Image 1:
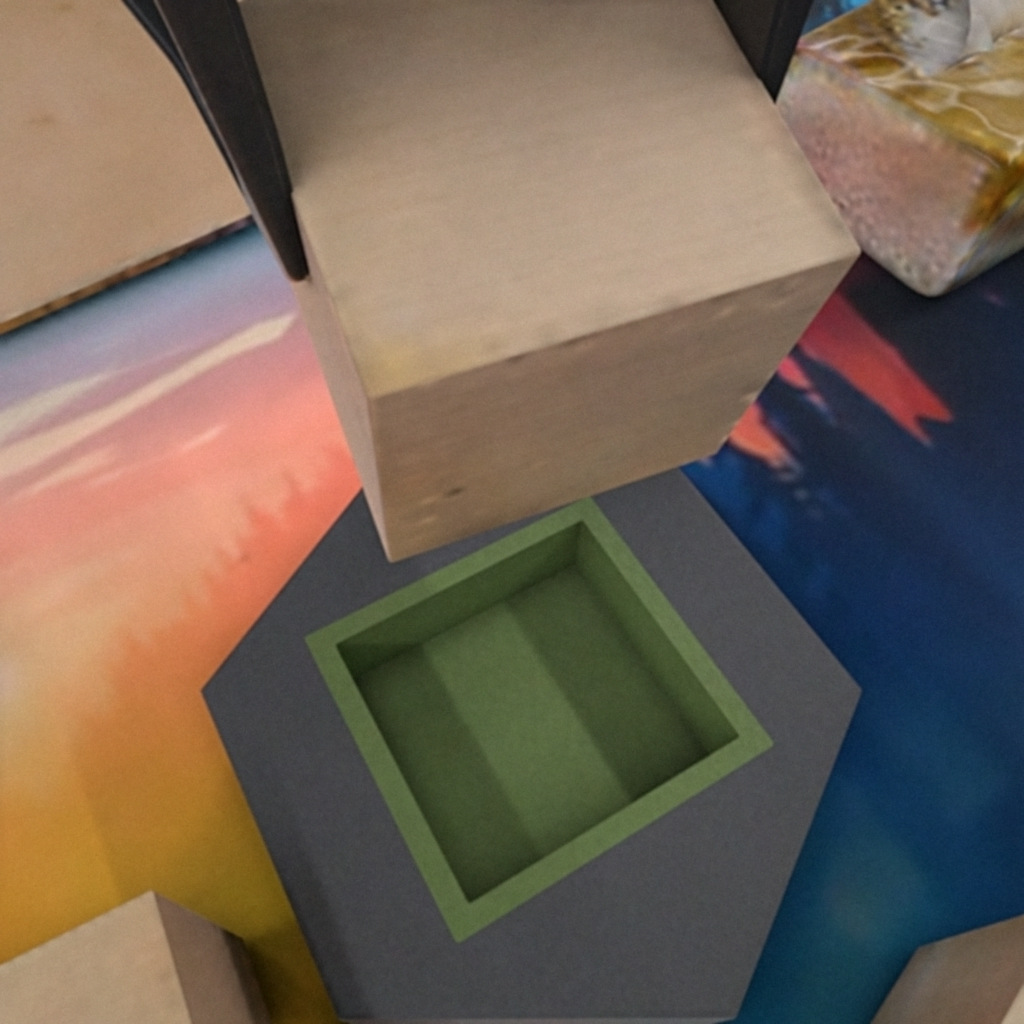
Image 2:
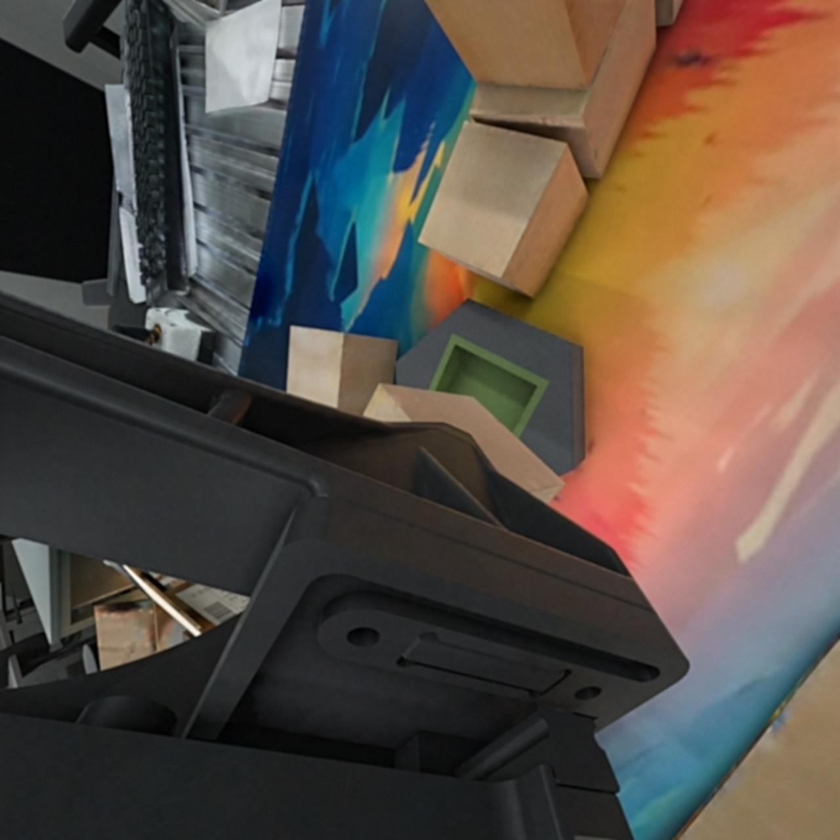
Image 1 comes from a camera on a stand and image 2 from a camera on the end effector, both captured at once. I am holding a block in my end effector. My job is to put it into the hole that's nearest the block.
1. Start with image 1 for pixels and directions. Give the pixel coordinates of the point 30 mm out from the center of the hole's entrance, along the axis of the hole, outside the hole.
(536, 627)
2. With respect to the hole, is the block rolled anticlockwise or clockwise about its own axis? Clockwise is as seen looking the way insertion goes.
clockwise
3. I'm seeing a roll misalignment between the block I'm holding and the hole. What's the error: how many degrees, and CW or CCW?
9° CW
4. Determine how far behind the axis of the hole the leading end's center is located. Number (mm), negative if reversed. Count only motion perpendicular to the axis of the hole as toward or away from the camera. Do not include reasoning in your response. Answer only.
+41.0
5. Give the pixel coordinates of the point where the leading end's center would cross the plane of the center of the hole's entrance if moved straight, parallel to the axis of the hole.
(500, 516)
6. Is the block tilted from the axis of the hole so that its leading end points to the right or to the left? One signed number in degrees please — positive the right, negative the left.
-5
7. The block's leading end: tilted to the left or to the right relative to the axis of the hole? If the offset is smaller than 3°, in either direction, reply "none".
left
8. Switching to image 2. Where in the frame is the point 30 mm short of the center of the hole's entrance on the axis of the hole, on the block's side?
(447, 412)
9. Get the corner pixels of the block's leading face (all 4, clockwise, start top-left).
(473, 396), (566, 483), (481, 577), (414, 485)
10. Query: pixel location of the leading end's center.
(477, 485)
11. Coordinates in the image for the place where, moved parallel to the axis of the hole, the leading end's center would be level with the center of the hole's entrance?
(515, 463)
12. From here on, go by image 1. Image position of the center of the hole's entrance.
(532, 689)
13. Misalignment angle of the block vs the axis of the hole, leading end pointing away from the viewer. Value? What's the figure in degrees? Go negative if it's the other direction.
+11
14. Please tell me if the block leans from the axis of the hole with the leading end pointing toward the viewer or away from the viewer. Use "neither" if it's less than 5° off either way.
away
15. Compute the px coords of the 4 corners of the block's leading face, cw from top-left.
(289, 280), (592, 200), (717, 454), (389, 564)
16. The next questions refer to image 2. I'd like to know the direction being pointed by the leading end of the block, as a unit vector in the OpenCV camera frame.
[0.69, 0.04, 0.72]
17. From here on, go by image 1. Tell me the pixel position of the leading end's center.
(500, 366)
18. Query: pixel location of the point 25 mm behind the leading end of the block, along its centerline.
(511, 284)
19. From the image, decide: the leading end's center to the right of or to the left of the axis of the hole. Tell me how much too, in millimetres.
7.7 mm left
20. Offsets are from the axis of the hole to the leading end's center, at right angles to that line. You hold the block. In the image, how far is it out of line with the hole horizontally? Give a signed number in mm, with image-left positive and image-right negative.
+7.7 mm
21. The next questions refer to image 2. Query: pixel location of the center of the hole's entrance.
(472, 408)
